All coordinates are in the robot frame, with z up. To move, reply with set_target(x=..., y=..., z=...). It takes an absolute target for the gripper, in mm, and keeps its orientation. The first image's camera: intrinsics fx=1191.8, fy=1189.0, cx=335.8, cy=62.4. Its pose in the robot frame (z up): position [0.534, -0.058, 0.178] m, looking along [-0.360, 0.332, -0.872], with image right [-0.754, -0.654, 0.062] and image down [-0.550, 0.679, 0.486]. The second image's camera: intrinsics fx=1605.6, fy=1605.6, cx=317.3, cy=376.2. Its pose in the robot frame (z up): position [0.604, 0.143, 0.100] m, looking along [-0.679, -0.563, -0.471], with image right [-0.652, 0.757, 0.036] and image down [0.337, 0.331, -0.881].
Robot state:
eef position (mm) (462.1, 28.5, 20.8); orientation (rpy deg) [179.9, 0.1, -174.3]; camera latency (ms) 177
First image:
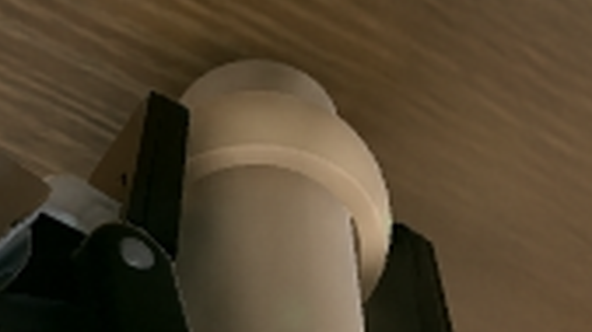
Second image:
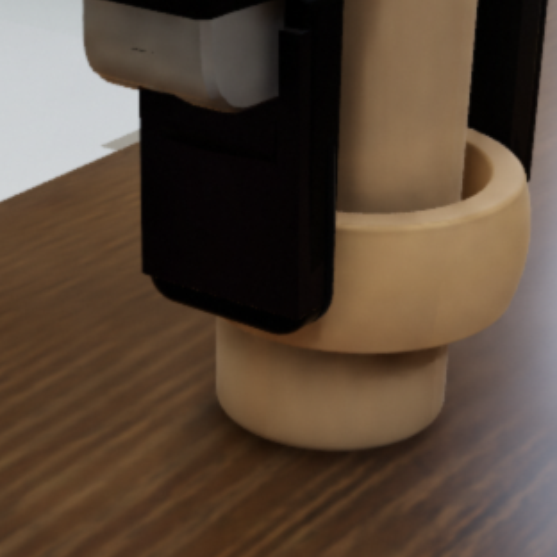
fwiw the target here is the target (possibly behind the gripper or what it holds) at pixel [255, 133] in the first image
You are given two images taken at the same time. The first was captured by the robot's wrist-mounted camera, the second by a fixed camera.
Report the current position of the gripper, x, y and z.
(462.1, 28.5, 20.8)
